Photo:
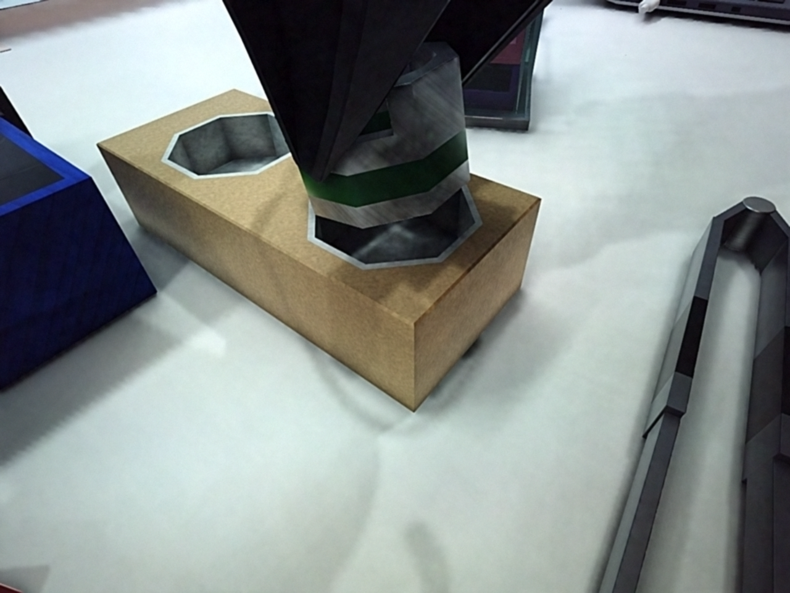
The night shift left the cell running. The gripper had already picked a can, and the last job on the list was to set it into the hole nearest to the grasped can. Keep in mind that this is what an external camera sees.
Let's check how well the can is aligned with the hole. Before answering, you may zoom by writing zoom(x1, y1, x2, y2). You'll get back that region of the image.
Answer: zoom(230, 90, 500, 360)
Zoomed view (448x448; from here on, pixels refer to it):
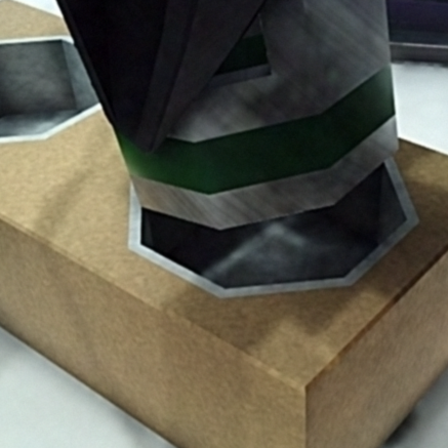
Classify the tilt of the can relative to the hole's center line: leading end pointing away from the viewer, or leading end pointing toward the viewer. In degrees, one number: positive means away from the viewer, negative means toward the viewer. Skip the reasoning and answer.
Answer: -6
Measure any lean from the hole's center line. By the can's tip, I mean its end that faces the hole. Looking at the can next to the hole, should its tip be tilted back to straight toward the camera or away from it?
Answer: Its tip should be tilted back away from the camera.
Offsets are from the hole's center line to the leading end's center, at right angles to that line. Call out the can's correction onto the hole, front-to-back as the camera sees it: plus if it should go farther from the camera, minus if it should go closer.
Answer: -2.6 mm
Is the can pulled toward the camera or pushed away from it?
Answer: pushed
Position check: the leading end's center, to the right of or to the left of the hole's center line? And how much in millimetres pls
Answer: 0.5 mm left
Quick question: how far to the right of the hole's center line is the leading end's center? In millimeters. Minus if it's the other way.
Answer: -0.5
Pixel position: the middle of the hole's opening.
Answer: (269, 200)
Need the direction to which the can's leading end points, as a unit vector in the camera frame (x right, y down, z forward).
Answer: [0.19, 0.75, 0.64]
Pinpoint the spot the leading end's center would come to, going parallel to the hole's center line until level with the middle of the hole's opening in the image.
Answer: (265, 191)
